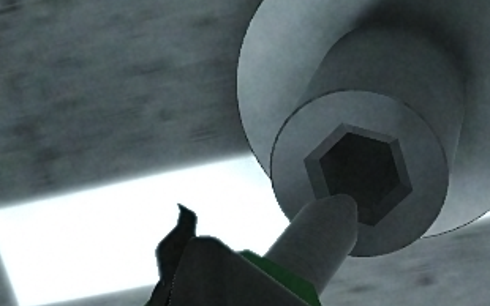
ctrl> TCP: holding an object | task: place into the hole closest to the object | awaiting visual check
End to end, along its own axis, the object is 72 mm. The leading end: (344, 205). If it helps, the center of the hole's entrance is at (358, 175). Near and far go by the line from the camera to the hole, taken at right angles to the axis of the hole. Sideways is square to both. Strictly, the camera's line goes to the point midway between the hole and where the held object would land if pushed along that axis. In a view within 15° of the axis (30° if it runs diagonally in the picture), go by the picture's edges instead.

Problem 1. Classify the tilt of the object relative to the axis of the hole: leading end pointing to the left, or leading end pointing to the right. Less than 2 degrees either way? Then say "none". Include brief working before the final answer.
Leading end at (344, 205)
20 mm back along its center line: (289, 278)
If it were straight, that would be at (314, 279)
The difference has a component of 23.9 px to the left
At about 10.09 px/mm, that's 23.9 / 10.09 = 2.4 mm
Its back end leans asin(2.4 / 20) = 7° that way, so its leading end points to the right
=> Right
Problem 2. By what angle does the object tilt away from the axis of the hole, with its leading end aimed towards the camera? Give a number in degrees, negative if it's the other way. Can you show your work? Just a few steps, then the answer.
If it were straight, the object would be seen about 23° from end-on
It's seen about 27° from end-on
Its back end leans 27 - 23 = 4° further from the camera, so its leading end points nearer to the camera
=> +4
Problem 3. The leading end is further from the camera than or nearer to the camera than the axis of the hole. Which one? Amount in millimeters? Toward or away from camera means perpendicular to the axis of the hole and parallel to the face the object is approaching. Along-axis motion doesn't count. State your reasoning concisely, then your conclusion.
Leading end at (344, 205), hole at (358, 175)
Gap along the axis ≈ 12.4 mm
Pushed straight in, it lands at (359, 168)
Its miss has a component of 7.0 px nearer to the camera
Scale that way ≈ 7.66 px/mm
Offset = 7.0 / 7.66 = 0.9 mm
=> Nearer, 0.9 mm
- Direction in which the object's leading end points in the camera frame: [0.27, -0.37, 0.89]
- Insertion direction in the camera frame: [0.14, -0.37, 0.92]
